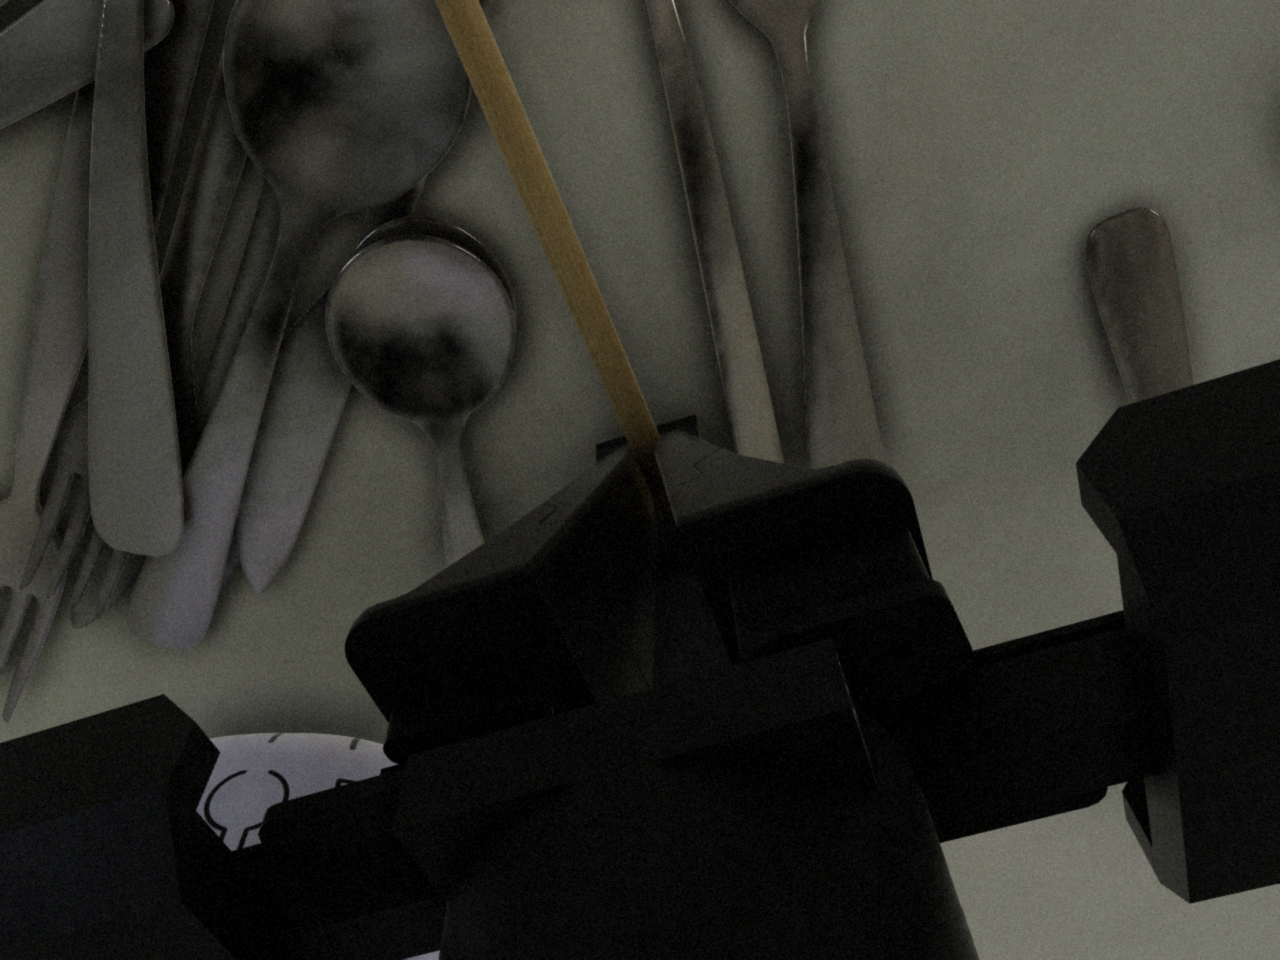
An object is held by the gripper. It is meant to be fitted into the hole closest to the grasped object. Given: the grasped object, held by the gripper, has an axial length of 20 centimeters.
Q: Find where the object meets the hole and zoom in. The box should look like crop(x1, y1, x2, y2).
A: crop(580, 410, 750, 580)
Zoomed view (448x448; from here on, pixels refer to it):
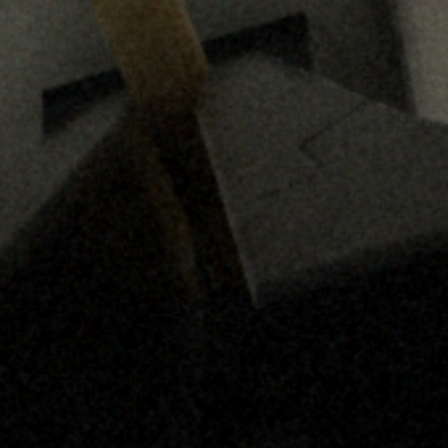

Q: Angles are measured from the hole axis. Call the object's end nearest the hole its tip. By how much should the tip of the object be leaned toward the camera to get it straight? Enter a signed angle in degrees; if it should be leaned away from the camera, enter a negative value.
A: 6°

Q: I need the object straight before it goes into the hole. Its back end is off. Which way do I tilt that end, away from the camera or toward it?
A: Away from the camera.

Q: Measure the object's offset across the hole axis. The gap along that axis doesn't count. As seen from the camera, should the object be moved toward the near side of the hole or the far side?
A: far

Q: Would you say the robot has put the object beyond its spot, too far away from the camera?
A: No

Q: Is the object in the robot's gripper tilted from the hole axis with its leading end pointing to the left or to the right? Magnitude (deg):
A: 2° right
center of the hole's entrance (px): (246, 258)
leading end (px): (248, 263)
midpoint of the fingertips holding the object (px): (202, 112)
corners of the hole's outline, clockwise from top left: (195, 244), (291, 216), (298, 272), (200, 301)
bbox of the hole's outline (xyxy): [195, 216, 298, 301]
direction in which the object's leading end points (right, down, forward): [0.32, 0.73, 0.60]
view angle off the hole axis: 57°
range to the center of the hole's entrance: 21.1 cm
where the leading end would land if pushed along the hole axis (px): (250, 269)
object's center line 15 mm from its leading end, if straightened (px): (188, 106)
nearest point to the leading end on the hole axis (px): (244, 252)
